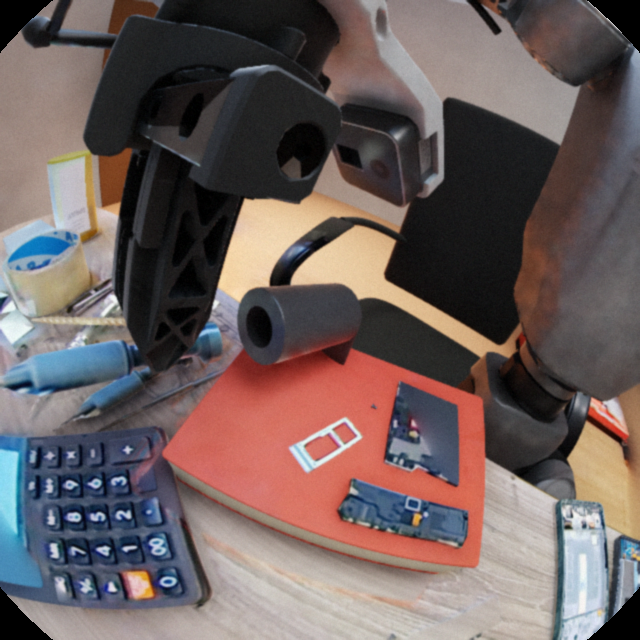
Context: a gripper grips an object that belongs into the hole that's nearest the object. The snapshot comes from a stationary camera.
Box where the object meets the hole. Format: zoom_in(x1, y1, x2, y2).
zoom_in(40, 210, 290, 460)
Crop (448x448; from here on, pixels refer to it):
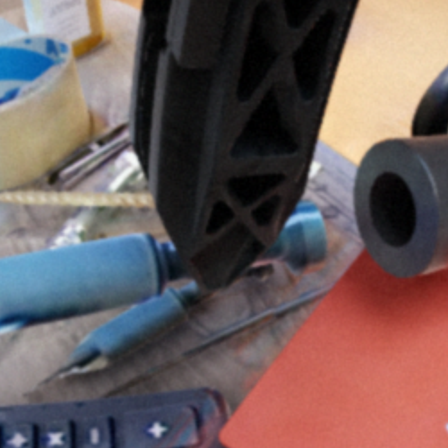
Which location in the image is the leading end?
(311, 234)
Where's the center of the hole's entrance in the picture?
(391, 209)
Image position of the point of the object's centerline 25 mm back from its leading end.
(211, 253)
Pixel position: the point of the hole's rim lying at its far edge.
(370, 214)
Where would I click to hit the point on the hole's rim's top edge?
(384, 171)
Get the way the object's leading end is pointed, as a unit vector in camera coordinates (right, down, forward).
[0.69, -0.13, 0.71]
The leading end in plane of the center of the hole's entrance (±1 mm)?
no
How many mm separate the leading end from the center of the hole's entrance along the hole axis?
17.9 mm
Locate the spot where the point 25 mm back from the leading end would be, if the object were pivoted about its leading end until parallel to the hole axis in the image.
(213, 253)
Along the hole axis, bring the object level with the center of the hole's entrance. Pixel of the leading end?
(371, 222)
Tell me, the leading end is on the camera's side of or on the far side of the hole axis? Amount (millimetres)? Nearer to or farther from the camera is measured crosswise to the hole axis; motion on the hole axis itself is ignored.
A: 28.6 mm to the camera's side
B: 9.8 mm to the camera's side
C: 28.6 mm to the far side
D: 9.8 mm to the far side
D
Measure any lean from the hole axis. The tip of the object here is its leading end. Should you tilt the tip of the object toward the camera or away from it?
away
